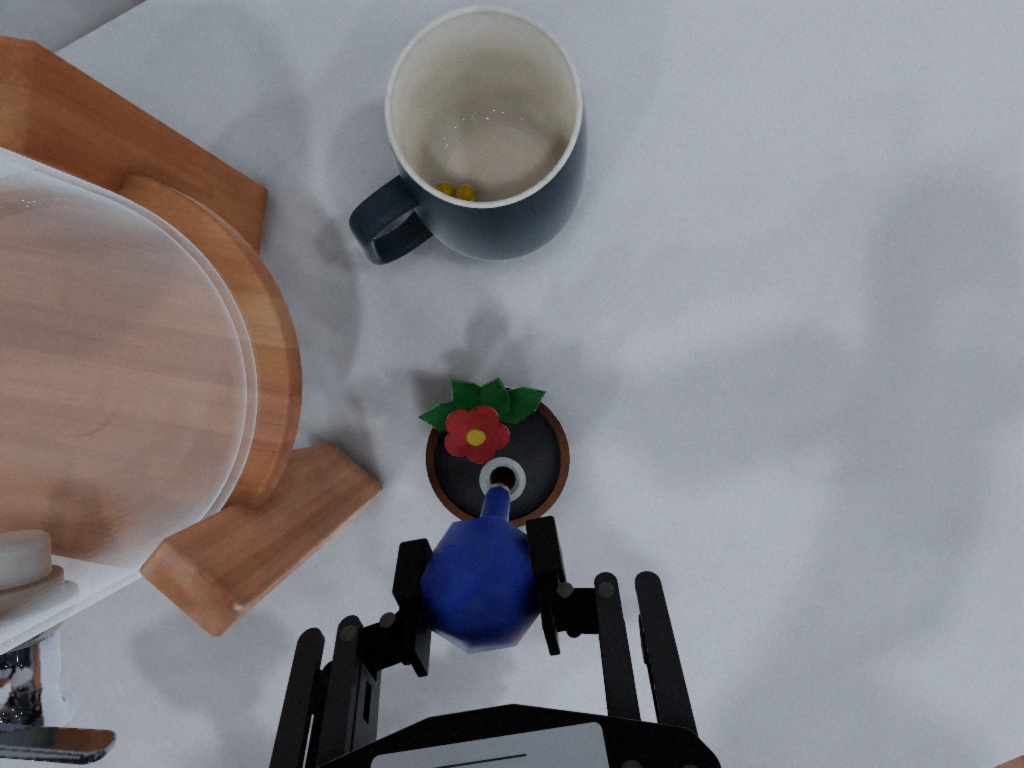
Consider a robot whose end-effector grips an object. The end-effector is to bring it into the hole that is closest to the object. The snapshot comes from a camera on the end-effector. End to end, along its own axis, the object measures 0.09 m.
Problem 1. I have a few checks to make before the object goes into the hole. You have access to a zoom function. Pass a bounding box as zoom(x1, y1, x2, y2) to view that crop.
zoom(450, 430, 550, 530)
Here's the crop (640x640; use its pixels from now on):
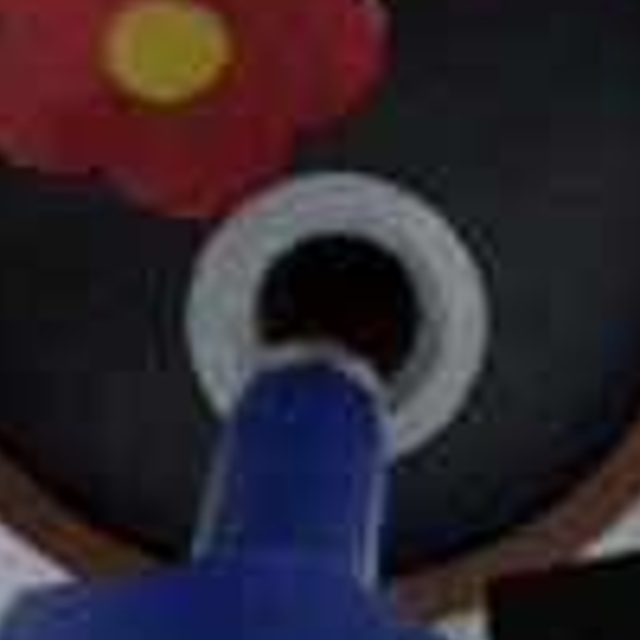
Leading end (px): (312, 400)
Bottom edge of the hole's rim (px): (335, 423)
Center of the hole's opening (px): (335, 321)

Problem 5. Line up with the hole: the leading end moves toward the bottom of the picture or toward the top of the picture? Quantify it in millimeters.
Down, 0.1 mm

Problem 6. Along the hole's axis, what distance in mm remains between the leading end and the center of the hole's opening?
Unclear when looking along the axis: about 10 to 36 mm. A side view would settle it.
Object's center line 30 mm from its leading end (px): (280, 579)
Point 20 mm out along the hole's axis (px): (318, 389)
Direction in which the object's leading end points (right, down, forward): [0.04, -0.14, 0.99]
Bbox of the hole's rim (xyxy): [234, 220, 438, 423]

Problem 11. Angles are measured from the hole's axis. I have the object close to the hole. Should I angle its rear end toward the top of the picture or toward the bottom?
Top
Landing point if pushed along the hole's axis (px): (333, 320)
